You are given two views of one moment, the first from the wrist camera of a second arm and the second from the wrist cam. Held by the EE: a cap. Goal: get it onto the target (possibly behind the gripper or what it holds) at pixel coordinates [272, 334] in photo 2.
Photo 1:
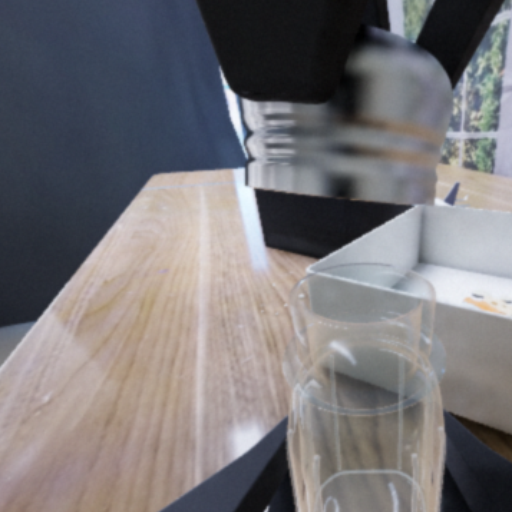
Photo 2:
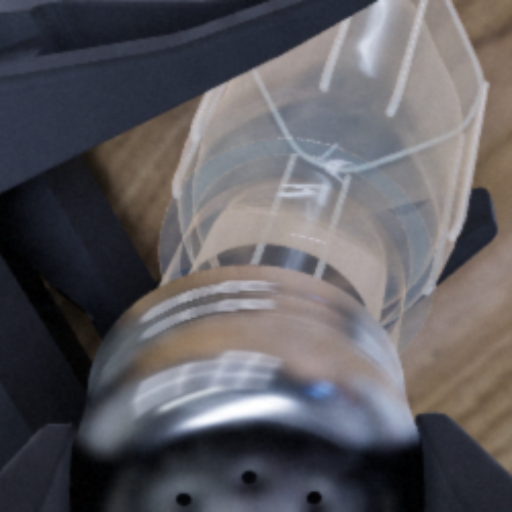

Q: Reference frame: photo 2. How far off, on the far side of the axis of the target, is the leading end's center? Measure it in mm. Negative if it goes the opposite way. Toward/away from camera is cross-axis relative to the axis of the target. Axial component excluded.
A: -3.9
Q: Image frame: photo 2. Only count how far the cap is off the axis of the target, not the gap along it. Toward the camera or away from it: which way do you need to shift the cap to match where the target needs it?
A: Away
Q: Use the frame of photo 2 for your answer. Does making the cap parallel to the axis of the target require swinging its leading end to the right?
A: yes
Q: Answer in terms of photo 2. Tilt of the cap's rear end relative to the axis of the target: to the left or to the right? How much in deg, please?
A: right, 12.4 degrees
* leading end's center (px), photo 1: (342, 196)
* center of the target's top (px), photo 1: (362, 290)
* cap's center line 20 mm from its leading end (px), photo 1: (351, 62)
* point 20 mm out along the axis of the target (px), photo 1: (359, 187)
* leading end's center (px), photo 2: (246, 399)
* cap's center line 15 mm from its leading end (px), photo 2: (248, 501)
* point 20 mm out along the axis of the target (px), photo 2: (237, 440)
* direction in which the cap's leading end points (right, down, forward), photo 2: [-0.03, -0.40, 0.92]
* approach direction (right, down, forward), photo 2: [0.19, -0.38, 0.91]
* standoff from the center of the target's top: 18.2 mm
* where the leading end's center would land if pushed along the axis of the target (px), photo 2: (278, 307)
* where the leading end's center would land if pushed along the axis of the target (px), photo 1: (348, 285)
